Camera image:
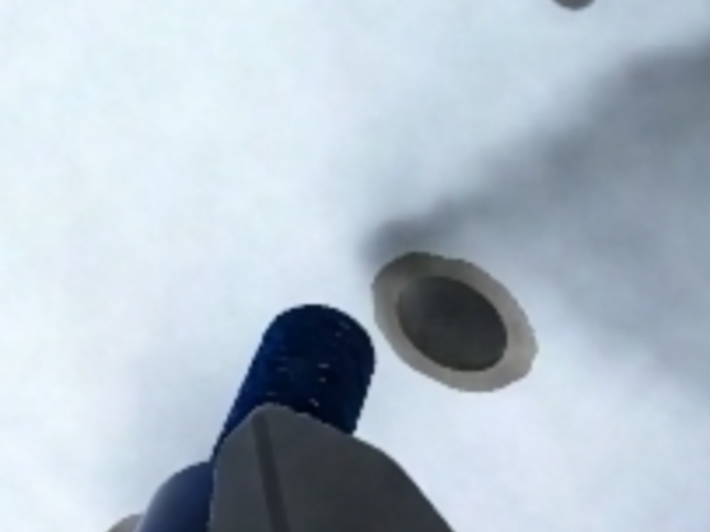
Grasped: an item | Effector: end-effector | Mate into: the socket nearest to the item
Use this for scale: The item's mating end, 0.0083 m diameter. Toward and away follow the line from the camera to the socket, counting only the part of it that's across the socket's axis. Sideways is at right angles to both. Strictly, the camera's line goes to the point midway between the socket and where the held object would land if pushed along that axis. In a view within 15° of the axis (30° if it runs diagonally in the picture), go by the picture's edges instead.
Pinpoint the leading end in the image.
(319, 350)
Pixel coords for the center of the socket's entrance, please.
(451, 324)
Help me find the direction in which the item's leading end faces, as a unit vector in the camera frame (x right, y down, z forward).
[0.21, -0.30, 0.93]
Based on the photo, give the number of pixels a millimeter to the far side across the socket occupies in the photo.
9.5
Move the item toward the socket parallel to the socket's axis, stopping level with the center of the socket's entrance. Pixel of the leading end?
(360, 286)
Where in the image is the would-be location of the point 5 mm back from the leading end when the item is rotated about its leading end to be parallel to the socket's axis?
(289, 397)
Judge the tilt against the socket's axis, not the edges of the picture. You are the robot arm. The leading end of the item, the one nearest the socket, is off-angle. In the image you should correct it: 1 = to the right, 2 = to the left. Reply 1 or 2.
1
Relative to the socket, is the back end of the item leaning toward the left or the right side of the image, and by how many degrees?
Toward the right side, 8 degrees
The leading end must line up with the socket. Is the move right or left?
Right
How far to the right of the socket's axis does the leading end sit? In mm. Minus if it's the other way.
-7.1
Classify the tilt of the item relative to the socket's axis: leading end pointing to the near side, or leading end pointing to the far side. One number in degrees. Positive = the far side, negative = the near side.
+14
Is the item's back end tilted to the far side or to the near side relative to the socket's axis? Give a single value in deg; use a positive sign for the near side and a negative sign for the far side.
+14
